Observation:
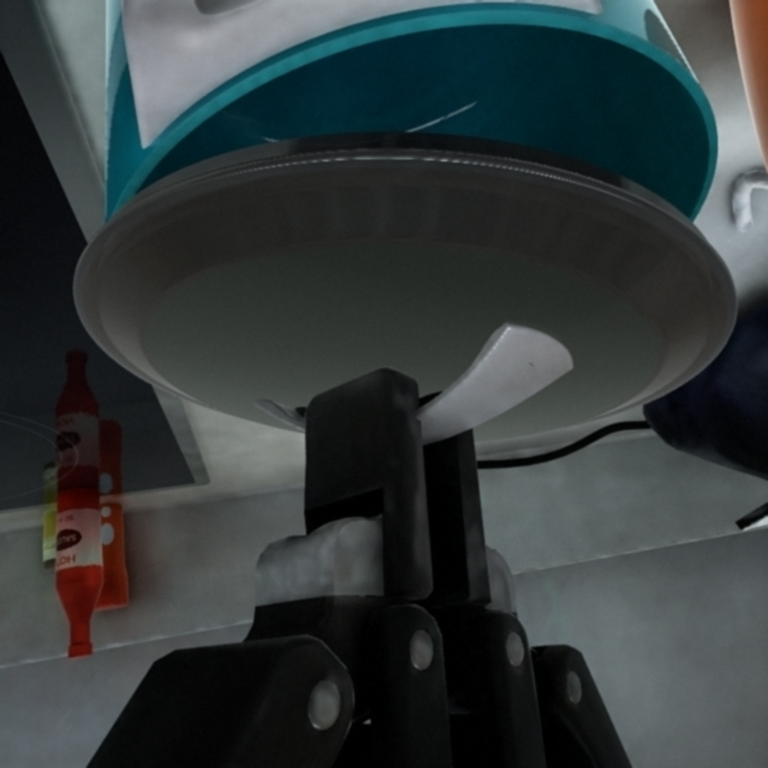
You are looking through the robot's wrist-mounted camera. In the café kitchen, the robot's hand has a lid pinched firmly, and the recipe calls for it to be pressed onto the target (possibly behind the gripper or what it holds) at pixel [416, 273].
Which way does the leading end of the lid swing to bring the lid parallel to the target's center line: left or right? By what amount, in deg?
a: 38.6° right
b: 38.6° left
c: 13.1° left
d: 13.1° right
c

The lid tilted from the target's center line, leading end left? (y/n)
no

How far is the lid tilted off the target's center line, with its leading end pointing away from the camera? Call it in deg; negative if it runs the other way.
-0.1
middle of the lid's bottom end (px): [400, 335]
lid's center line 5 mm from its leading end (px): [399, 359]
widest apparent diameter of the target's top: 627 px
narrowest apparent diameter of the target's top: 354 px
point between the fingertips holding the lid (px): [389, 399]
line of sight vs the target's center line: 59.3°
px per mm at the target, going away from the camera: 2.6
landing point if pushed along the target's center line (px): [388, 279]
